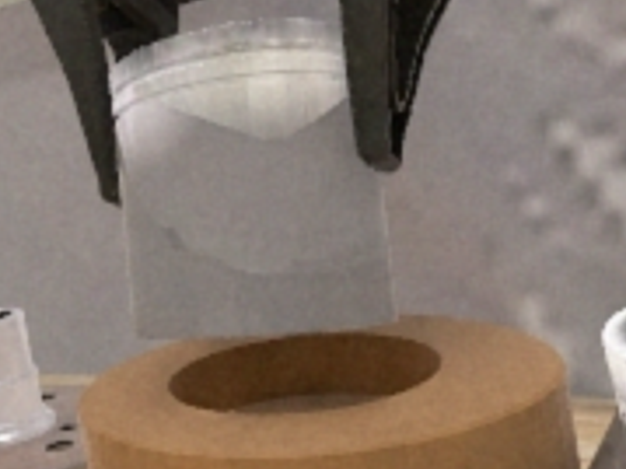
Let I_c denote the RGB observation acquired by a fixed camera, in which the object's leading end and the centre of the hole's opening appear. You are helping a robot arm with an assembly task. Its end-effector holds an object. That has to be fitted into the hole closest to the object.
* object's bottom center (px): [260, 329]
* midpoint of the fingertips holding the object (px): [239, 188]
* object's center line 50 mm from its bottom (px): [238, 115]
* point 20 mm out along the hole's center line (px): [283, 281]
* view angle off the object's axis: 88°
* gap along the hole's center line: 9.6 mm
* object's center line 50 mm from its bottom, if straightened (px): [224, 112]
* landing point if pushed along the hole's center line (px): [267, 369]
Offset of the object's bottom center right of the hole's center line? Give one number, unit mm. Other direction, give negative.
-6.6
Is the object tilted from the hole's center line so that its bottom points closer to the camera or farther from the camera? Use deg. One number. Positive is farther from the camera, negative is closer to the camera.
-11
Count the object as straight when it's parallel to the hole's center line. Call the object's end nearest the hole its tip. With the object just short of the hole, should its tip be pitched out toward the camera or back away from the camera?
Back away from the camera
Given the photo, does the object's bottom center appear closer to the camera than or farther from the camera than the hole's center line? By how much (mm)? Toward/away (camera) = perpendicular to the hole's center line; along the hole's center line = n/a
Unclear from this view: somewhere between 5.0 mm closer and 7.0 mm farther. I'd look again from closer, or from another side.
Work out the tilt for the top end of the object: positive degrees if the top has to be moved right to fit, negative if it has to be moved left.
-3°
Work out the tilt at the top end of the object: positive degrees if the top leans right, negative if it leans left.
+3°
